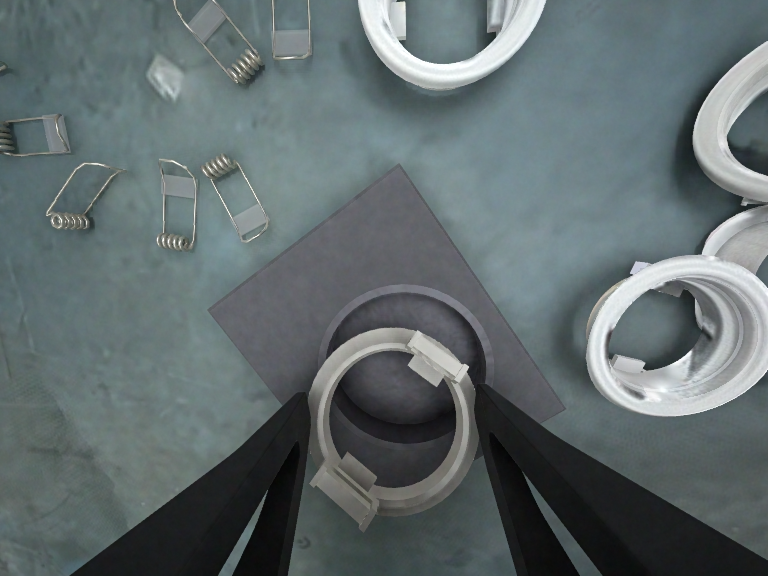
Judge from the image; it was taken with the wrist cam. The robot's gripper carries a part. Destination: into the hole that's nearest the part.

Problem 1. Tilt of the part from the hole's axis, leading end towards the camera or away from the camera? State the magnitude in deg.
away, 26.9 degrees
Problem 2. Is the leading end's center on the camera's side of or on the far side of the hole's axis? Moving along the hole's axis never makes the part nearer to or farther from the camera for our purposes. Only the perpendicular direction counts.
far side
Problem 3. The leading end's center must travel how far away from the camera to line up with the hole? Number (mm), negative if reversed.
-10
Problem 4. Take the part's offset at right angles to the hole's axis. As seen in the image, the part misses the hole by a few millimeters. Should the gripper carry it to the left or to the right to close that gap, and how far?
To the right, 4 mm
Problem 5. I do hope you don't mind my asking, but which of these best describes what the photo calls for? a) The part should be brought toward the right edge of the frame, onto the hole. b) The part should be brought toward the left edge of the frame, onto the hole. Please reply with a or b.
a
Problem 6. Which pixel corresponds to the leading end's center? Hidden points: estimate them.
[392, 413]
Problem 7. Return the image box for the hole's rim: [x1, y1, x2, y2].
[325, 292, 485, 443]
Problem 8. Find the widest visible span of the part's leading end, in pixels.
188 px
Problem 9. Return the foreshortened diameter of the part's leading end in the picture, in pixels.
173 px
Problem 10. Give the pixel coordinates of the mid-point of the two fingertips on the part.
[392, 401]
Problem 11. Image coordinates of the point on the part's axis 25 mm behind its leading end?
[393, 421]
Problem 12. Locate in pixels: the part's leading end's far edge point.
[388, 515]
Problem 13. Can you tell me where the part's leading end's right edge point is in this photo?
[479, 420]
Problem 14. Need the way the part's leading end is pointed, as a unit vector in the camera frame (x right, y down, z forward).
[0.02, 0.30, 0.95]
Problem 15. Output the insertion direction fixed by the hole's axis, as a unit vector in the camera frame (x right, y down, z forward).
[0.07, -0.16, 0.98]
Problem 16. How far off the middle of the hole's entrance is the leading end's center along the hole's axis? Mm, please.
15 mm
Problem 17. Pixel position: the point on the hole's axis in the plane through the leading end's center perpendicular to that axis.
[403, 388]
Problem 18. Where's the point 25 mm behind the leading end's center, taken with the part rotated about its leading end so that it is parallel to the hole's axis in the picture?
[388, 464]
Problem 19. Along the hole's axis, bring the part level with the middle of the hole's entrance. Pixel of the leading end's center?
[394, 393]
